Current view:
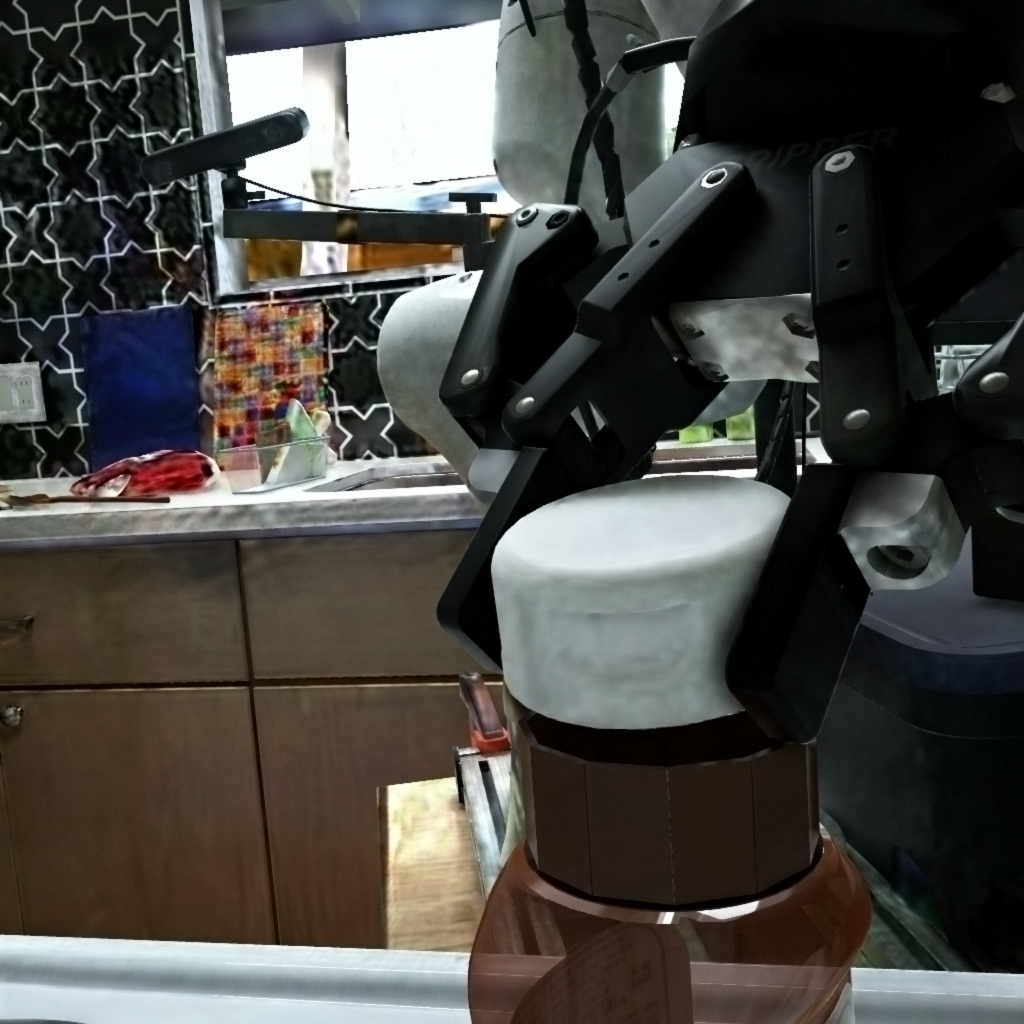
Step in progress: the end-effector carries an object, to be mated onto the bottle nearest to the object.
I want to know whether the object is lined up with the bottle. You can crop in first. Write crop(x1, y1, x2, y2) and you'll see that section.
crop(410, 450, 960, 1000)
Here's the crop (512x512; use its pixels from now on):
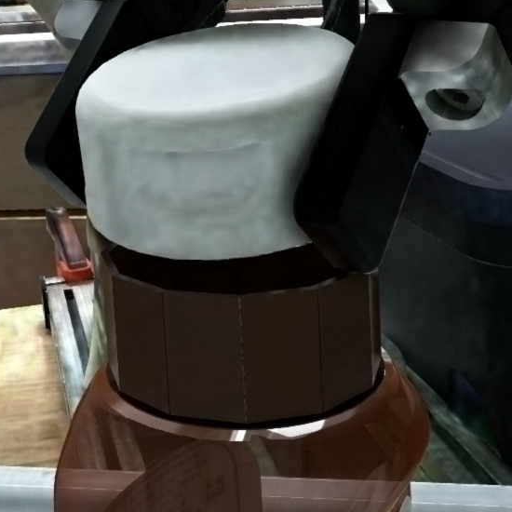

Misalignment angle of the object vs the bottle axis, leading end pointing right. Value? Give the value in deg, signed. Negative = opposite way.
+5

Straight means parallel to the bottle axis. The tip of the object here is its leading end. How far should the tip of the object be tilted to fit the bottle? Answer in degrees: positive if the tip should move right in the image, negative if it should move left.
-5°

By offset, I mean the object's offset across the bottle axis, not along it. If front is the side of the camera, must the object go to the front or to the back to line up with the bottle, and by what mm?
To the front, 8.3 mm.

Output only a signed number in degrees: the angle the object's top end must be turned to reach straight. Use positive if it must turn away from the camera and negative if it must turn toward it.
11

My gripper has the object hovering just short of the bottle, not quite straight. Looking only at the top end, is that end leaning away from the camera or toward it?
Toward the camera.
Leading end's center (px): [235, 186]
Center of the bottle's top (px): [236, 248]
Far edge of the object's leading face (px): [229, 130]
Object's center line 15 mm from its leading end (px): [223, 109]
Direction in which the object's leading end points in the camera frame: [0.18, 0.94, 0.29]
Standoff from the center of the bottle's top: 8.9 mm
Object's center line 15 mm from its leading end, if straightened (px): [230, 105]
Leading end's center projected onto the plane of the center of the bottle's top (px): [237, 234]
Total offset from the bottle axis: 8.3 mm
